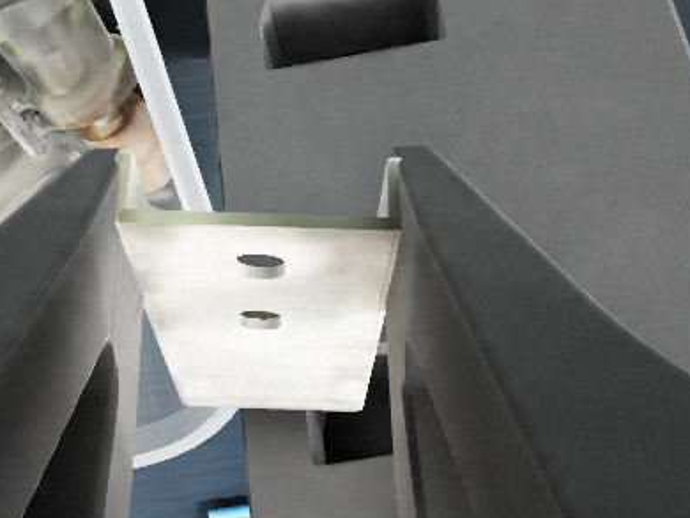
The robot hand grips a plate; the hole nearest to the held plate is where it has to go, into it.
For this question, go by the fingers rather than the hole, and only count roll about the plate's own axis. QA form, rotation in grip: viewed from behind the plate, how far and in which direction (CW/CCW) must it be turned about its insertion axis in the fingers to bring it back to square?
3° CCW
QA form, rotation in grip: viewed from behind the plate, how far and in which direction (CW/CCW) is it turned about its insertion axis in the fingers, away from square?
3° CW
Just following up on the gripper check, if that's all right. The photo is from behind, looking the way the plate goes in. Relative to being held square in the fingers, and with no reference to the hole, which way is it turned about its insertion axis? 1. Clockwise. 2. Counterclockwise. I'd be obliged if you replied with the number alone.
1
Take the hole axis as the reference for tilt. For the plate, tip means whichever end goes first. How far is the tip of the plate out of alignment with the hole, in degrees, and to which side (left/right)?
7 degrees, left
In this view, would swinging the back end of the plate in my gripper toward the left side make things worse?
No
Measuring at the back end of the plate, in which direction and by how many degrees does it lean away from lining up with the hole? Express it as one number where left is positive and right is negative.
-7°
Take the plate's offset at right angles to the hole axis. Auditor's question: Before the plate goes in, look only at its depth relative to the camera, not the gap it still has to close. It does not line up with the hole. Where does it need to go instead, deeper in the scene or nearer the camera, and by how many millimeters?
Nearer the camera, 4.8 mm
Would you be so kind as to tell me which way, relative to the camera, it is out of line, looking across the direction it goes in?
Away from the camera
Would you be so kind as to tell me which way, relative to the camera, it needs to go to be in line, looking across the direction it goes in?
Toward the camera
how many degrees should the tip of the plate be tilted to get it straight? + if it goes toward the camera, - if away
+8°
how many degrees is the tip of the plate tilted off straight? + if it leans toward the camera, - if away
-8°
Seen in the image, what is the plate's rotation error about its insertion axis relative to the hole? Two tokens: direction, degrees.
clockwise 9
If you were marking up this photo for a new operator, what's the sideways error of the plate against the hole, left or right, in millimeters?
Left, 15.1 mm
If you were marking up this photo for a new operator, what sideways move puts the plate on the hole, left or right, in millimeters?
Right, 15.1 mm
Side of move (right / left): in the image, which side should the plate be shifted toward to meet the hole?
Right
